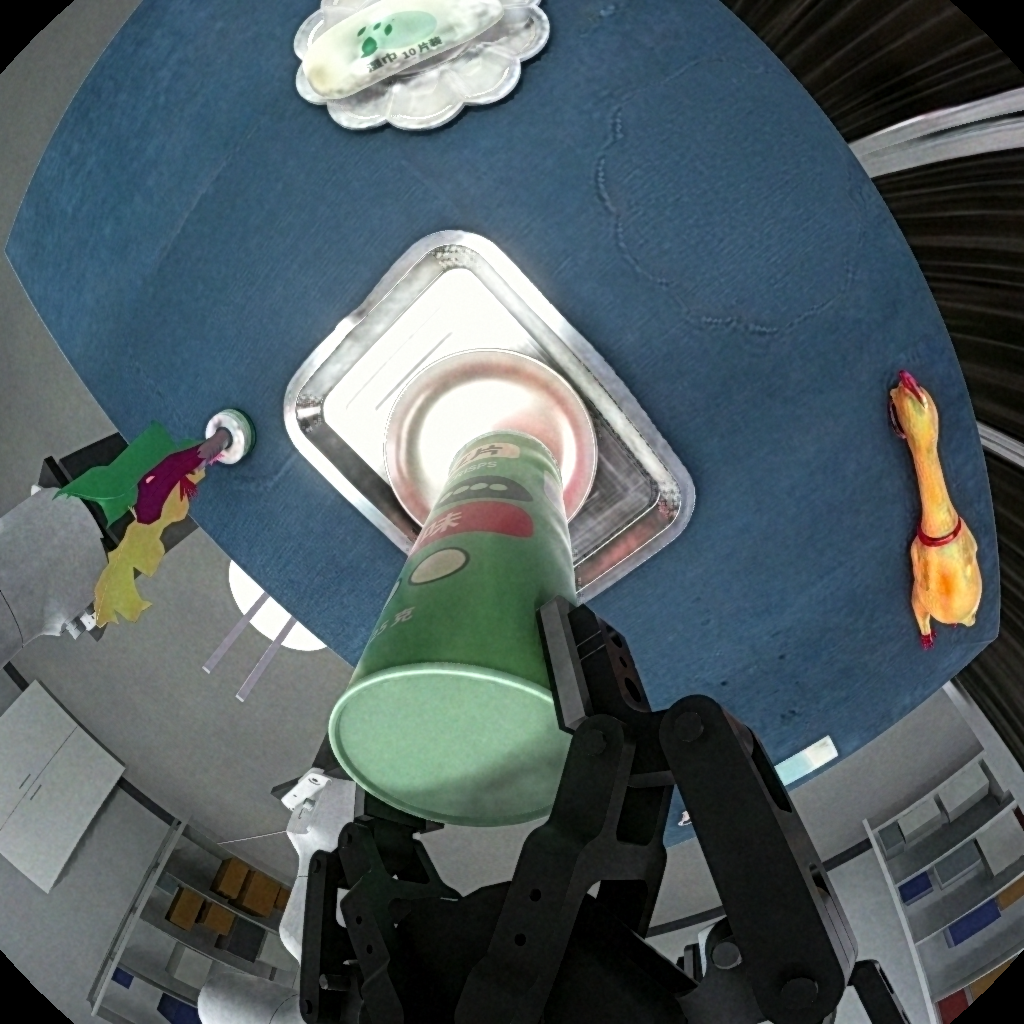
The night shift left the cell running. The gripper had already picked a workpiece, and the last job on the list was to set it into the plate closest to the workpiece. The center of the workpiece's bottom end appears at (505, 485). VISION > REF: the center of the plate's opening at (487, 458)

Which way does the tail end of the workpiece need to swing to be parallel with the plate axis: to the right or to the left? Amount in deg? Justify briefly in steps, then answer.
Leading end at (505, 485)
50 mm back along its center line: (499, 518)
If it were straight, that would be at (497, 519)
The difference has a component of 1.5 px to the right
At about 1.92 px/mm, that's 1.5 / 1.92 = 0.8 mm
Its tail end leans asin(0.8 / 50) = 1° that way, so its leading end points to the left
=> Left, 1 deg
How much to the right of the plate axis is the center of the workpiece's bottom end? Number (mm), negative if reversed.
15.4
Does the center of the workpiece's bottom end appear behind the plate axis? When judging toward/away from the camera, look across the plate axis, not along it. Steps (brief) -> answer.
Leading end at (505, 485), plate at (487, 458)
Gap along the axis ≈ 11.5 mm
Pushed straight in, it lands at (506, 478)
Its miss has a component of 14.5 px away from the viewer
Scale that way ≈ 1.47 px/mm
Offset = 14.5 / 1.47 = 9.9 mm
=> Yes
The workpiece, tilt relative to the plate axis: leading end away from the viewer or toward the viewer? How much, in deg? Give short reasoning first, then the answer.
If it were straight, the workpiece would be seen about 22° from end-on
It's seen about 21° from end-on
Its tail end leans 22 - 21 = 1° toward the viewer, so its leading end points away from the viewer
=> Away, 1 deg
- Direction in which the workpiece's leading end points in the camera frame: [0.04, -0.40, 0.91]
